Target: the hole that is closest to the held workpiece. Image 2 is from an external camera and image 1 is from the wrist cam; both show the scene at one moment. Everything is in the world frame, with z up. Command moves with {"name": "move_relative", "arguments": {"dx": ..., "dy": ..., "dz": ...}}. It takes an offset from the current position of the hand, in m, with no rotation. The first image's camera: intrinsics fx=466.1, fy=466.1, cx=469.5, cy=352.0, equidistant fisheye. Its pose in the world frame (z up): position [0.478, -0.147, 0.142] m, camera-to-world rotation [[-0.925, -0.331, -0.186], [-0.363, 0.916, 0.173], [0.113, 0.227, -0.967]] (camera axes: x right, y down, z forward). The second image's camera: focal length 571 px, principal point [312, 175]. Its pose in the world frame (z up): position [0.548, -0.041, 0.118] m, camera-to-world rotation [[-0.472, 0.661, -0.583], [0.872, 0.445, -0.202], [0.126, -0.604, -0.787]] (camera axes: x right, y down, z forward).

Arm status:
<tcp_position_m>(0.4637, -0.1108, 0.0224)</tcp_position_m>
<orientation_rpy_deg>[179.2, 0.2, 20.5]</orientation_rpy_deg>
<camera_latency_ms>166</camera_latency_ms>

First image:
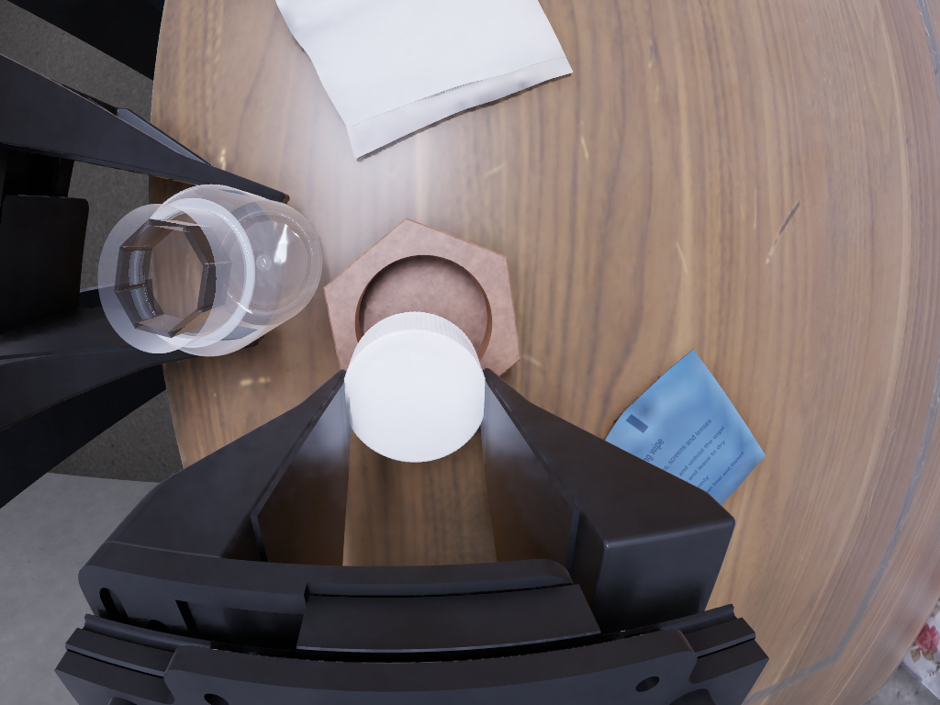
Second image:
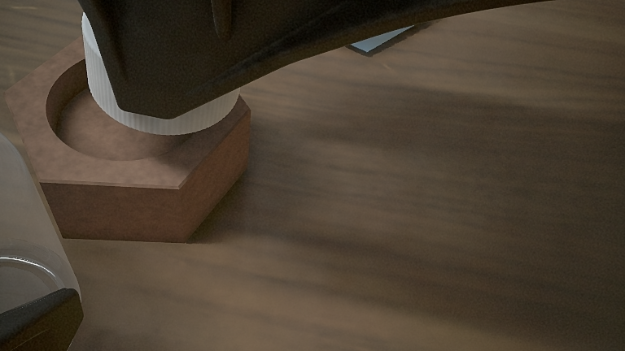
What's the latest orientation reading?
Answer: [179.2, 0.2, 20.5]

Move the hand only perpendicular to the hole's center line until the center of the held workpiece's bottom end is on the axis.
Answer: {"name": "move_relative", "arguments": {"dx": 0.0016, "dy": -0.0124, "dz": 0.0000}}
